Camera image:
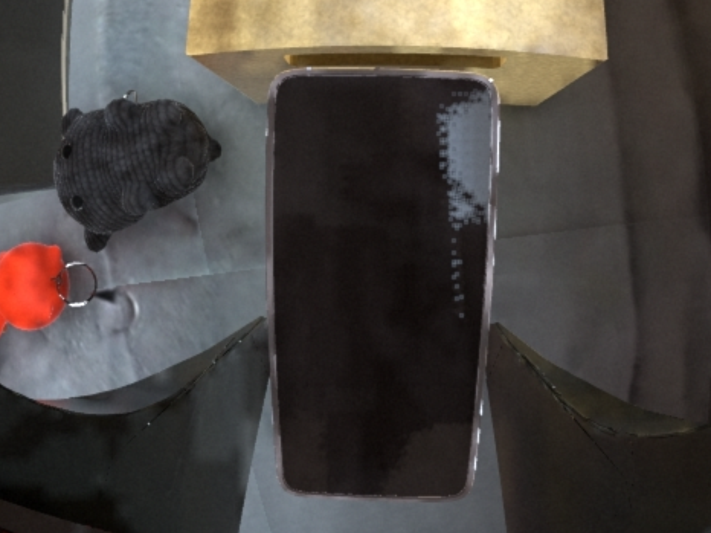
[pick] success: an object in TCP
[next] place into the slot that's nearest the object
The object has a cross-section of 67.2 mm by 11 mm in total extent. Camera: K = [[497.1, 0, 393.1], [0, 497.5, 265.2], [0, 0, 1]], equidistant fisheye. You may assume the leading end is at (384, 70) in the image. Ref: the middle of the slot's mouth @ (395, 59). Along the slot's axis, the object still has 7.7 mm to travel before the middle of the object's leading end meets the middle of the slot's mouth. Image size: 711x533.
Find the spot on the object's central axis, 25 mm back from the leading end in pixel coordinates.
(381, 154)

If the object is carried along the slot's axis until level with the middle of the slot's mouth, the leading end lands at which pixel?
(384, 46)

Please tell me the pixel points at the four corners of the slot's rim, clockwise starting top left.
(282, 55), (508, 57), (498, 69), (291, 66)

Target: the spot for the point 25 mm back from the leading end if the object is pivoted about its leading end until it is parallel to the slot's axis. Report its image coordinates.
(383, 154)

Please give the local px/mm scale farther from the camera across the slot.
0.9

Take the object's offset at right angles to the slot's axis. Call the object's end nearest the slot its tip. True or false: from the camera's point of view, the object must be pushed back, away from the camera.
True

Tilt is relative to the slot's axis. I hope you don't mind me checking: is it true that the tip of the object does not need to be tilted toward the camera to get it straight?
Yes

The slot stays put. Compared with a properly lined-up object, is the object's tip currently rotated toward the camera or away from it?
The tip is rotated 3° toward the camera.

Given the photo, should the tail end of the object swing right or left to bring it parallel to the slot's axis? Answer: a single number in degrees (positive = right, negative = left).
1

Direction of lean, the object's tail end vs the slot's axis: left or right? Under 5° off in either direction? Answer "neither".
neither

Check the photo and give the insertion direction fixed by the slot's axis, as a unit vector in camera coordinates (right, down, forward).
[0.01, -0.99, -0.13]

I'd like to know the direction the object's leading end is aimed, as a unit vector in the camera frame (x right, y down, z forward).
[0.03, -0.99, -0.17]

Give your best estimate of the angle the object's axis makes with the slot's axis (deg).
3
